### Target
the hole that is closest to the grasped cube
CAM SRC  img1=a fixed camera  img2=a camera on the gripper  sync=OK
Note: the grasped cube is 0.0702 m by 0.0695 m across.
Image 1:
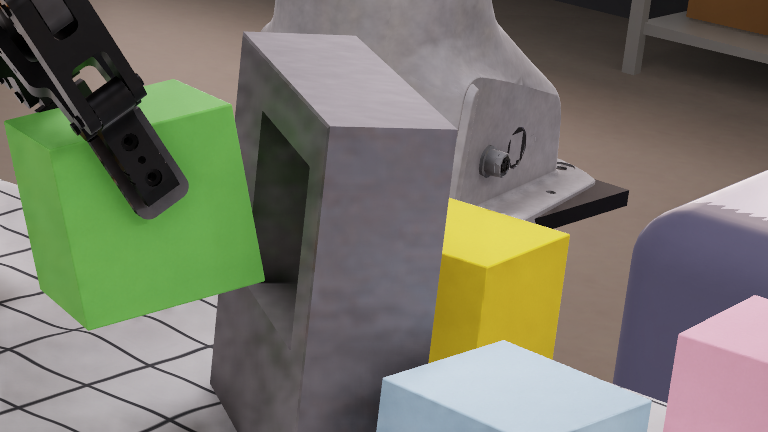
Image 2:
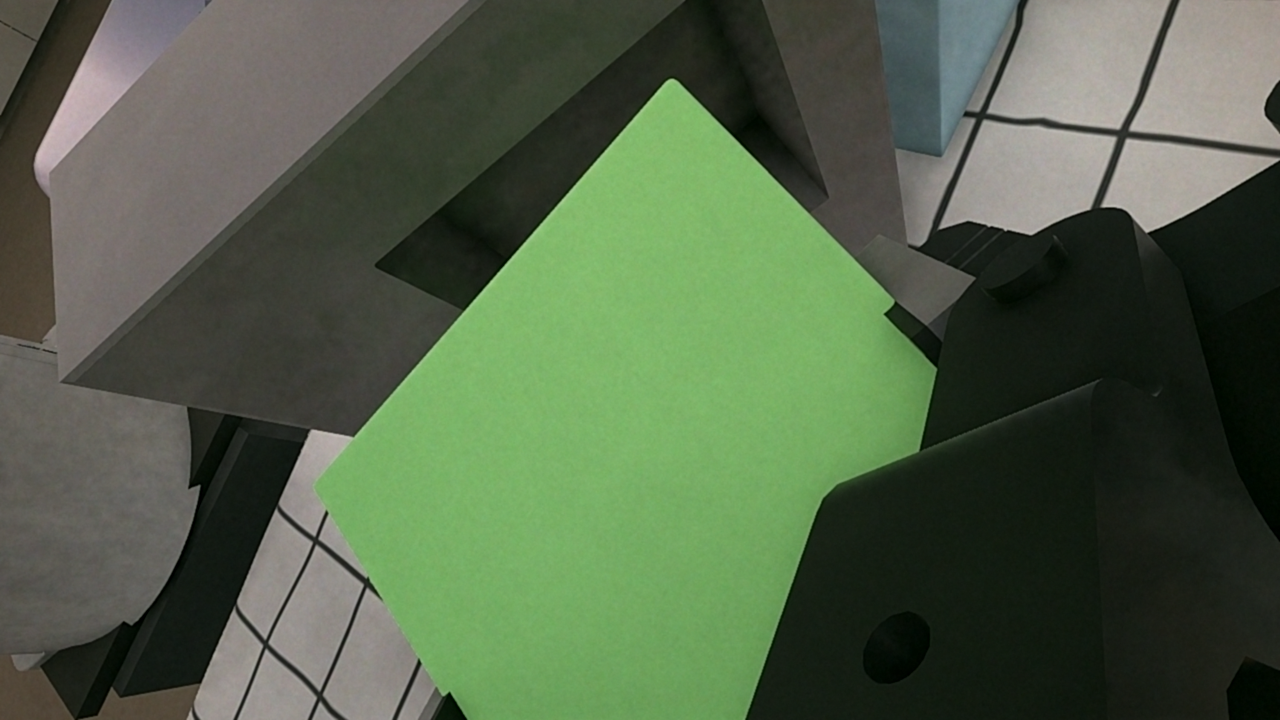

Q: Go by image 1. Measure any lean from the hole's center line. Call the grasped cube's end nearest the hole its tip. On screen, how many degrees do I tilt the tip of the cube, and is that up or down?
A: 15°, down

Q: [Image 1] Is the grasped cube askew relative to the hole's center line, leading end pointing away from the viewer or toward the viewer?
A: Away

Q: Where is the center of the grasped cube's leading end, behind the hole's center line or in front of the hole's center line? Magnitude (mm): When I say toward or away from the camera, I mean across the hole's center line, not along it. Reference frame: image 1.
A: 8 mm behind

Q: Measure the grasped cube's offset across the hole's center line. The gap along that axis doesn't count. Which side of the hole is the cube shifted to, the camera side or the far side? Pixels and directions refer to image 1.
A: The far side, 8 mm.

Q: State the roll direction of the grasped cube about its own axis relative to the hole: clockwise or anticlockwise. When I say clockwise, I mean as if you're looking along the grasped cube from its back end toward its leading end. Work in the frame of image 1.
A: Anticlockwise

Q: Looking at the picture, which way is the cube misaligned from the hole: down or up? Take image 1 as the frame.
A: Up

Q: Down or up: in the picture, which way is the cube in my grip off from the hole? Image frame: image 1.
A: up
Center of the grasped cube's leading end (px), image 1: x=219, y=177
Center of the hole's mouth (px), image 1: x=276, y=227
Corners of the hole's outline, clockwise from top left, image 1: x=262, y=110, x=309, y=166, x=290, y=351, x=245, y=282
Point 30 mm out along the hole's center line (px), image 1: x=199, y=226
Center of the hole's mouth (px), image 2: x=643, y=226
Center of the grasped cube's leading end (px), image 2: x=594, y=319
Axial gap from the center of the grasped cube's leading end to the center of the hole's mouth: 21 mm
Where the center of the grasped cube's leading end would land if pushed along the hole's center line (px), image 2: x=548, y=233
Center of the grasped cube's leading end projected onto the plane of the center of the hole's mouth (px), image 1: x=271, y=178

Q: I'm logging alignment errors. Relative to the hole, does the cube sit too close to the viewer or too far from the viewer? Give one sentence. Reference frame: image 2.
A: It sits too close to the viewer.

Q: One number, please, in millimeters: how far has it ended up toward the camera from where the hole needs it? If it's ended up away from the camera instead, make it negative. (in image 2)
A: +13 mm

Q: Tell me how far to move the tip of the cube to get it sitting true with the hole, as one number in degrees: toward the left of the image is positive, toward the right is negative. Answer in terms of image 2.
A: -10°

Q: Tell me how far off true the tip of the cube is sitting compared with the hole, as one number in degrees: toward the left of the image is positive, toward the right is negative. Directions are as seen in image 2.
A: 10°
